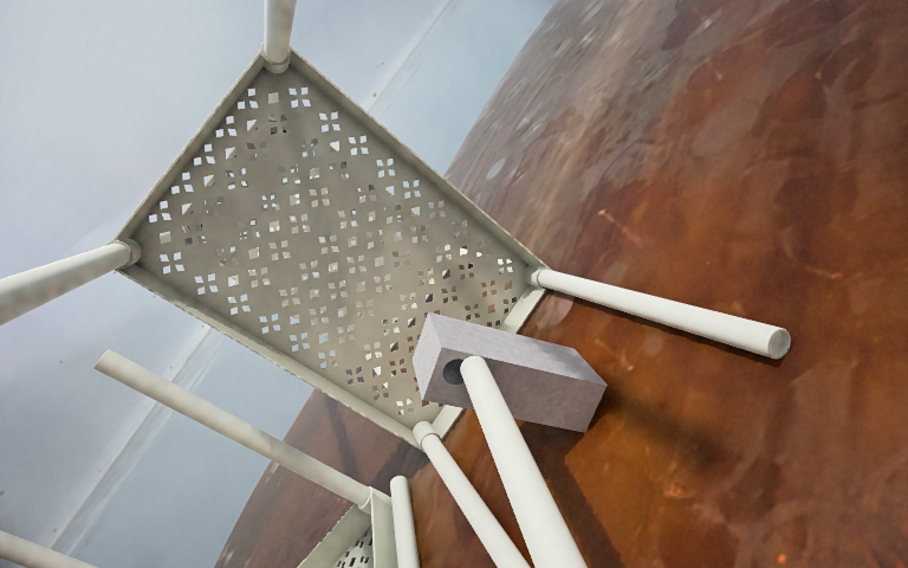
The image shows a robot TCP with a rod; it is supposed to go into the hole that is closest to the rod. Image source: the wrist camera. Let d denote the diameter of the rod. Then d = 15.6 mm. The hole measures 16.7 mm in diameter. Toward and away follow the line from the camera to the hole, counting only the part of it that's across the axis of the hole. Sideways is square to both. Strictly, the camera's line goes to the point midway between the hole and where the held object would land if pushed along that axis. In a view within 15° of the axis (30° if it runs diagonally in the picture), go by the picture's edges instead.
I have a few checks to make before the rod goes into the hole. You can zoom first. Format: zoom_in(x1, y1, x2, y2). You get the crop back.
zoom_in(430, 320, 550, 440)
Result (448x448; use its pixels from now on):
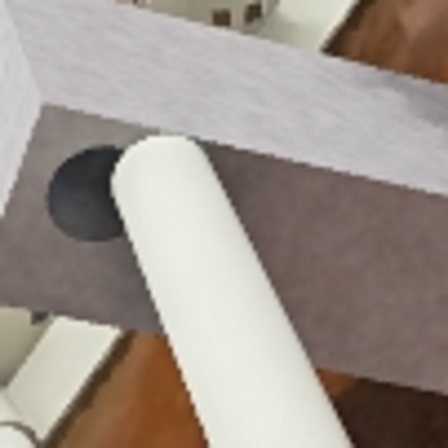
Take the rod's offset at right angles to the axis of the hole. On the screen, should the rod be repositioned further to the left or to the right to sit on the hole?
It should be repositioned further to the left.
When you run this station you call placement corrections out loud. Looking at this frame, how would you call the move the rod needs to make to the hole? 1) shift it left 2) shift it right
1
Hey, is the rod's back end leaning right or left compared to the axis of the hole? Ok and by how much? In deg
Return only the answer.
1° left
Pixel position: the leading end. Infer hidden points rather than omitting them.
[161, 179]
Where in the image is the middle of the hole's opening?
[99, 194]
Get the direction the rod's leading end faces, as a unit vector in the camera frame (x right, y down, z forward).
[-0.17, -0.32, 0.93]
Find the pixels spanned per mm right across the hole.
6.5
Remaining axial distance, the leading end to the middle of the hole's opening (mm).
0.2 mm
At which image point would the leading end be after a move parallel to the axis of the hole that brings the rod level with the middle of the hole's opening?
[161, 178]
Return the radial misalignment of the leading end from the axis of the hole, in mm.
9.9
